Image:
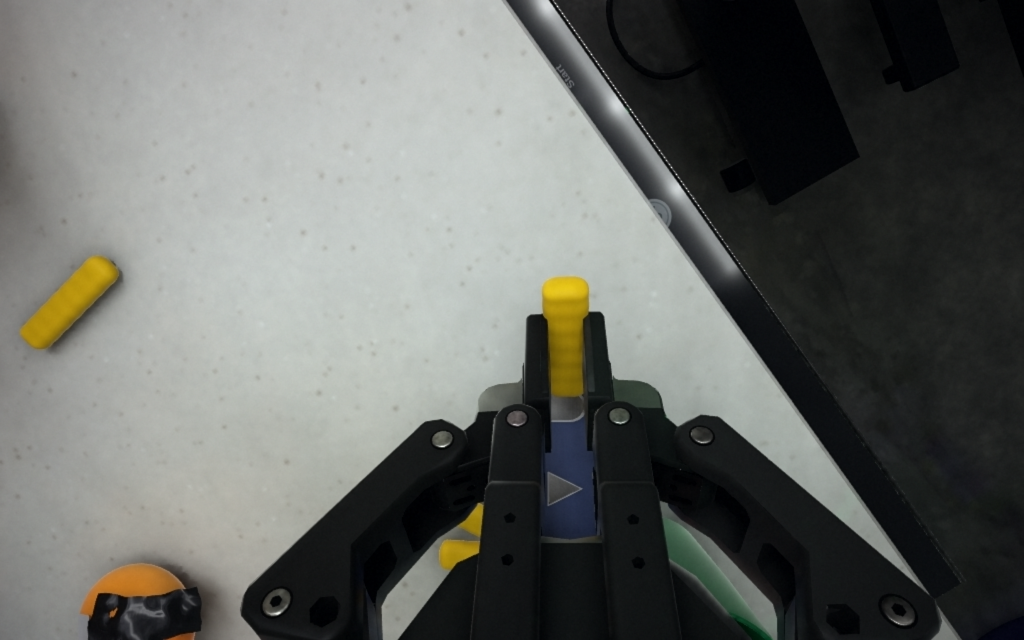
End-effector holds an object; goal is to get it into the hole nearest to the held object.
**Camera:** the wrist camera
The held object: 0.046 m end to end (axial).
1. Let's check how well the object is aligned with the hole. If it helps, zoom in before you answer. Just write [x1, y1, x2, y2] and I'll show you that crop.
[460, 250, 700, 490]
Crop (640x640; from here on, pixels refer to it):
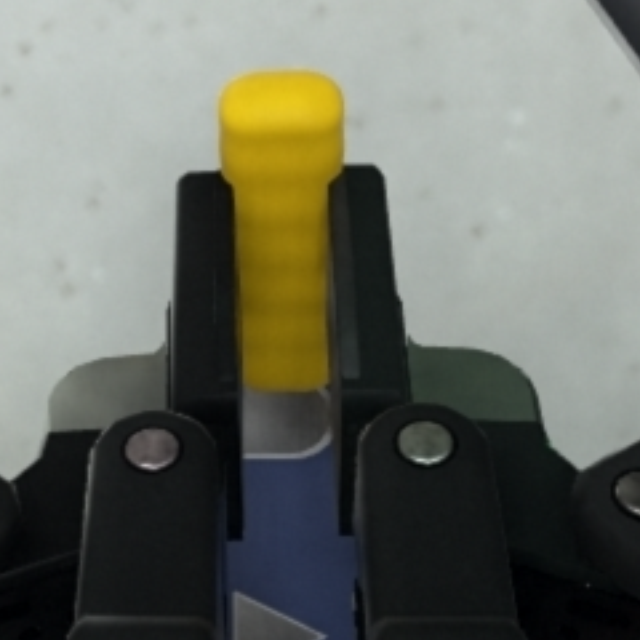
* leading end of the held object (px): (285, 375)
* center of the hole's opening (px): (261, 415)
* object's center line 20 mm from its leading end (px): (283, 258)
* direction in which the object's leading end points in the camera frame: [0.07, 0.76, 0.65]
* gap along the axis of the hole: 0.0101 m
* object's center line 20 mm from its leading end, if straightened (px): (286, 257)
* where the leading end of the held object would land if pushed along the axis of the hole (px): (284, 428)
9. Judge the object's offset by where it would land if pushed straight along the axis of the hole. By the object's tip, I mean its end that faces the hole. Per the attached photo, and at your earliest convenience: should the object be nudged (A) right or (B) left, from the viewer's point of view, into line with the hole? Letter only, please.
B
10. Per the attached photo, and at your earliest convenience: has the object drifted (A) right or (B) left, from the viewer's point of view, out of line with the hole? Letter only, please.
A
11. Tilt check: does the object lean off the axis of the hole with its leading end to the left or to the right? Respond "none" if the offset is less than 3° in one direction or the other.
none
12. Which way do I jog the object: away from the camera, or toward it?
away
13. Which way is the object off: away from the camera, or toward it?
toward
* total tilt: 1°
